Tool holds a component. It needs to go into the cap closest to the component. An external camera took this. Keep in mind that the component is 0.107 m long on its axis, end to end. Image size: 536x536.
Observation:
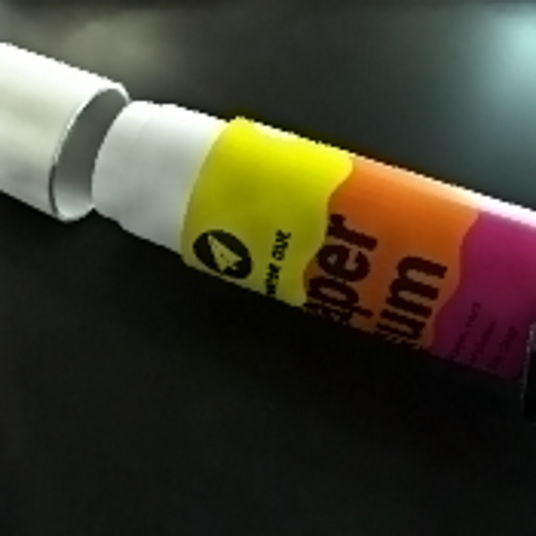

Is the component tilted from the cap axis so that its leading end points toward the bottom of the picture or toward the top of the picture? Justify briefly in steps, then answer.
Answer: Leading end at (122, 157)
50 mm back along its center line: (365, 244)
If it were straight, that would be at (362, 251)
The difference has a component of 7.6 px toward the top of the picture
At about 5.57 px/mm, that's 7.6 / 5.57 = 1.4 mm
Its back end leans asin(1.4 / 50) = 2° that way, so its leading end points toward the bottom of the picture
=> down

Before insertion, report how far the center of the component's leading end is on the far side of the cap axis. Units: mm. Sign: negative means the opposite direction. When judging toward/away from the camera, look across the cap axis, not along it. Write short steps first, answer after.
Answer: Leading end at (122, 157), cap at (93, 153)
Gap along the axis ≈ 7.1 mm
Pushed straight in, it lands at (92, 145)
Its miss has a component of 4.1 px to the near side
Scale that way ≈ 2.13 px/mm
Offset = 4.1 / 2.13 = 1.9 mm
=> -1.9
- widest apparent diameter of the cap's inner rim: 136 px
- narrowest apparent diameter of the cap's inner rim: 59 px
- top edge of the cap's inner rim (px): (119, 90)
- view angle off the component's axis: 66°
